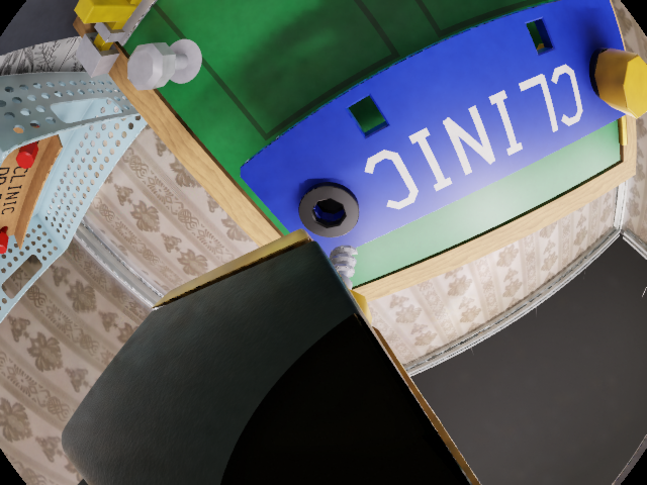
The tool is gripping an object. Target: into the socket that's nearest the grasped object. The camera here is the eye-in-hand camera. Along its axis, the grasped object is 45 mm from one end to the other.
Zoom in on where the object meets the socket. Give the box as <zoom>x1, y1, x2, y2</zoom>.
<zoom>260, 170, 380, 290</zoom>
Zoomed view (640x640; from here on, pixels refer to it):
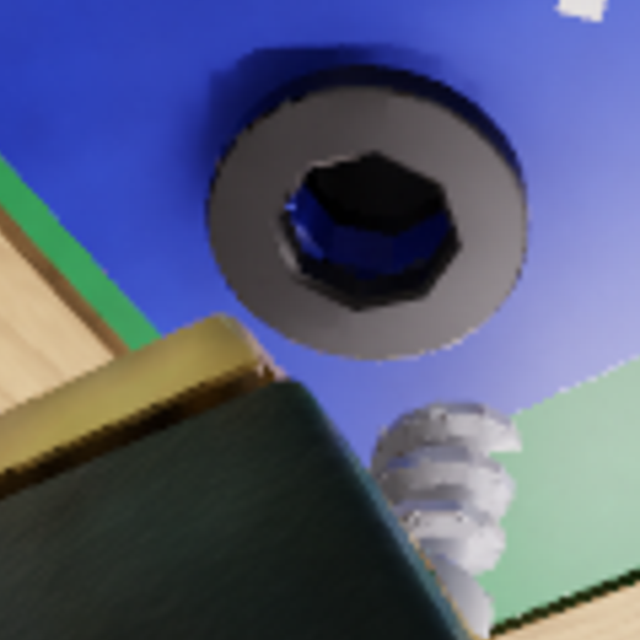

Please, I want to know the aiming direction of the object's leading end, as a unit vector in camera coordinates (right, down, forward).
[0.21, -0.61, 0.77]

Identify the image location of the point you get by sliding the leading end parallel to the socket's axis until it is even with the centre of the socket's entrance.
(455,350)

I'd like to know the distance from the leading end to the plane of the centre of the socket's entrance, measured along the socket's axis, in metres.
0.0097 m

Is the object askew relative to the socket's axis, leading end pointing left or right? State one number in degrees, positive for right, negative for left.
6

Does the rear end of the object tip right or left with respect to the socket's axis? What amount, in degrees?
Left, 6 degrees

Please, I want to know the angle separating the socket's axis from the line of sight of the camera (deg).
33 degrees

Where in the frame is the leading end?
(451,430)

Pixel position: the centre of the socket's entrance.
(365,233)

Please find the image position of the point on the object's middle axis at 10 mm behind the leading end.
(429,525)

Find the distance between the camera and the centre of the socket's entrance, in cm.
10.3 cm

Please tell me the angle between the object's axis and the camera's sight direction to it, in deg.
40 degrees

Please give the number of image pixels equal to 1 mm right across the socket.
13.6

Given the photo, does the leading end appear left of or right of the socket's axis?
Right

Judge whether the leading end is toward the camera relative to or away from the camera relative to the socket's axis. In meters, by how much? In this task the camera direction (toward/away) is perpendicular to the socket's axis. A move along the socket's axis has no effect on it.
Away, 0.0098 m

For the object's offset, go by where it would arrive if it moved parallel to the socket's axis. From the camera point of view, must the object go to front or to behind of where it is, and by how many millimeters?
To front, 9.8 mm
